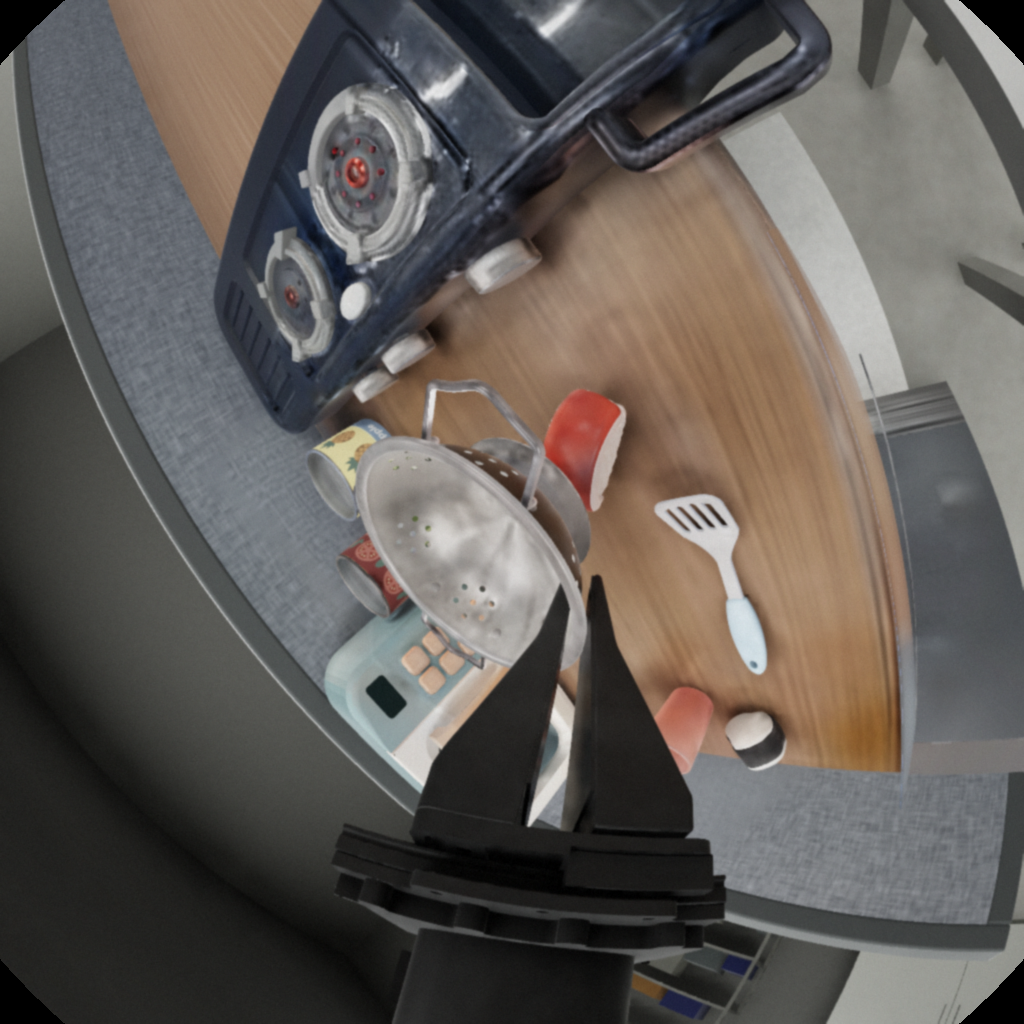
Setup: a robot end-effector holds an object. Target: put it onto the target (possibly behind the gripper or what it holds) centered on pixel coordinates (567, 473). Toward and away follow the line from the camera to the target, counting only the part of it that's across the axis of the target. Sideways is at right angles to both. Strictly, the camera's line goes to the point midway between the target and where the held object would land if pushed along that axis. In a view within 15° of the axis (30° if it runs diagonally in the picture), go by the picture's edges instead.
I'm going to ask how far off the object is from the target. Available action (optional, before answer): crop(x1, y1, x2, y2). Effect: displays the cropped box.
crop(400, 380, 630, 610)
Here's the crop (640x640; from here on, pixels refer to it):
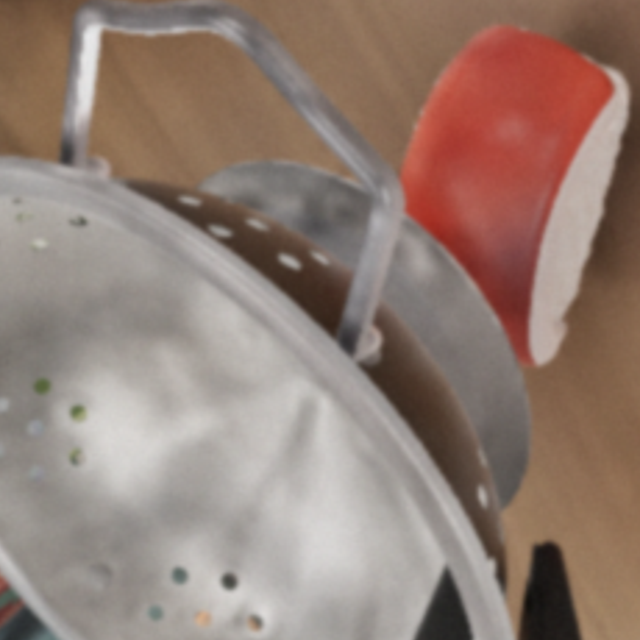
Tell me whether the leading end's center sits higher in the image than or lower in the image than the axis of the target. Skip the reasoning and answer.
higher
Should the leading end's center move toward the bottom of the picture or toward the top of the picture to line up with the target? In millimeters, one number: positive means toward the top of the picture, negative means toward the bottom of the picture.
-2
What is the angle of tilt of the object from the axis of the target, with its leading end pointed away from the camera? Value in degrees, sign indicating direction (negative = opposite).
0
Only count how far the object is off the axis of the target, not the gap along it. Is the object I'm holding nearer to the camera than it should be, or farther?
It's nearer than it should be.
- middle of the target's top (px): x=466, y=260
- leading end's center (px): x=338, y=359
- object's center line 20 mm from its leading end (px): x=247, y=445
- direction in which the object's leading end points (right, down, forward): [0.59, -0.55, 0.59]
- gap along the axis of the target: 35 mm
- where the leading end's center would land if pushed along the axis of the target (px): x=470, y=234
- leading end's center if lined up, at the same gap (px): x=335, y=386
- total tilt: 0 degrees
